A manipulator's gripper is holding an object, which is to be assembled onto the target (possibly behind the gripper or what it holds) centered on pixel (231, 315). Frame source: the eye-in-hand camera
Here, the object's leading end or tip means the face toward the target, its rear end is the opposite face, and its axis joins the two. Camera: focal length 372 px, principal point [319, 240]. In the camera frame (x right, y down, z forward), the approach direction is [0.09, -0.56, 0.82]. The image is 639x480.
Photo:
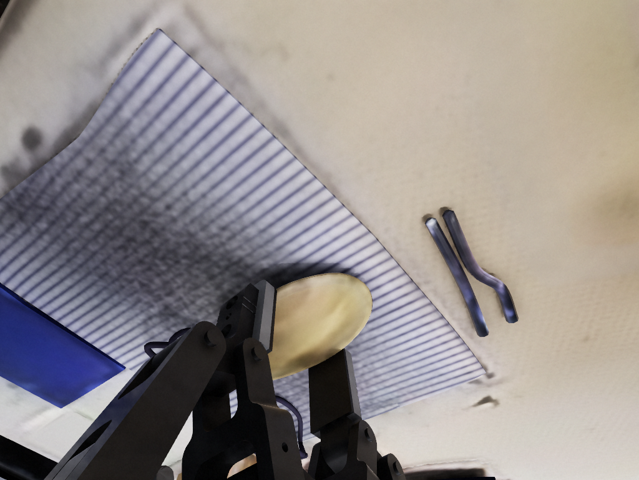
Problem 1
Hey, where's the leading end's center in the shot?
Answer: [296, 325]

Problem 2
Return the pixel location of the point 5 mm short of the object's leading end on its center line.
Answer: [297, 332]

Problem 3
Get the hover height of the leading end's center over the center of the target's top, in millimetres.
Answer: 11 mm

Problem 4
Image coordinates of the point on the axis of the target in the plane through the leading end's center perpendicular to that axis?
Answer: [224, 332]

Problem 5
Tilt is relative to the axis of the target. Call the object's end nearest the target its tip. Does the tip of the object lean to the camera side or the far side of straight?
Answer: It leans to the far side, by 10°.

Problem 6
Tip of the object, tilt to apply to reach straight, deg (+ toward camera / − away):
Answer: 10°

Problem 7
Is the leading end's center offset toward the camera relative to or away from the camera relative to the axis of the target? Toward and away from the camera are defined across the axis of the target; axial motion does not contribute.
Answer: Toward

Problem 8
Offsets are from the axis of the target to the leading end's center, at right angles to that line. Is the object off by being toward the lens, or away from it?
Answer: Toward the lens, 18 mm.

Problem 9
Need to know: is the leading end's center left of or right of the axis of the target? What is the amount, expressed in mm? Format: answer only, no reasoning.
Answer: Right, 32 mm

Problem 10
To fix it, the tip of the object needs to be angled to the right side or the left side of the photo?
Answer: It needs to be angled to the right side.

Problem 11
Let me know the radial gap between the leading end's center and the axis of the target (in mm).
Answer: 37 mm
